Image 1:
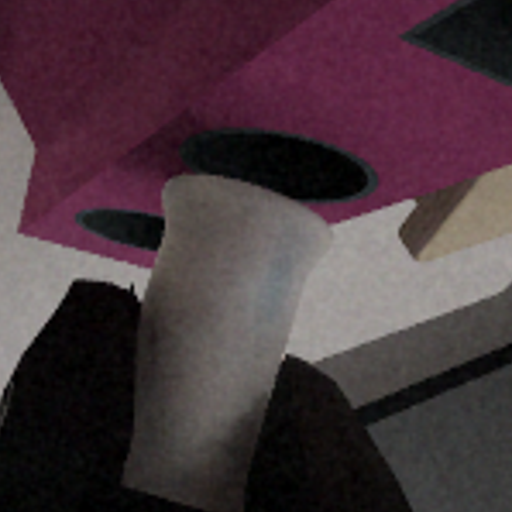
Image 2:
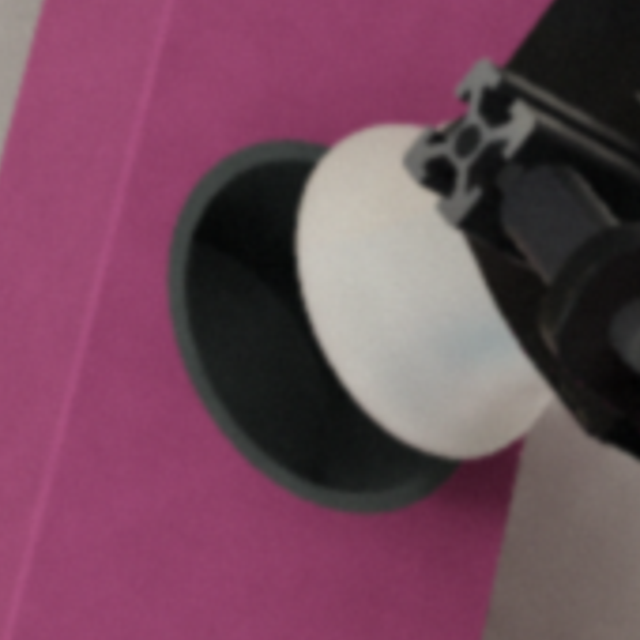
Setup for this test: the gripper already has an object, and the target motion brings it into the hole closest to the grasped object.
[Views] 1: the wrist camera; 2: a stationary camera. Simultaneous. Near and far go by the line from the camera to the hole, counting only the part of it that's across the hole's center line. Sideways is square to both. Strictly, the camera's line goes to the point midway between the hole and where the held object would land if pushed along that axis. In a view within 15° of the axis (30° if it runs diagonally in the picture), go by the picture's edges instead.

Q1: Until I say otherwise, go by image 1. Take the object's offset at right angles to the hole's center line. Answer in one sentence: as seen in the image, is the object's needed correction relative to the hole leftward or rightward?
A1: Its needed correction is rightward.

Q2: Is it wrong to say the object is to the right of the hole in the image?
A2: Yes

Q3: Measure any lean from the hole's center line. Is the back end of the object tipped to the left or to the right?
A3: left

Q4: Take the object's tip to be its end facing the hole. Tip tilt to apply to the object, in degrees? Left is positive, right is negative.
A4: +7°

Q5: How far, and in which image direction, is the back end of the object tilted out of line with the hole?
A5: 7° to the left
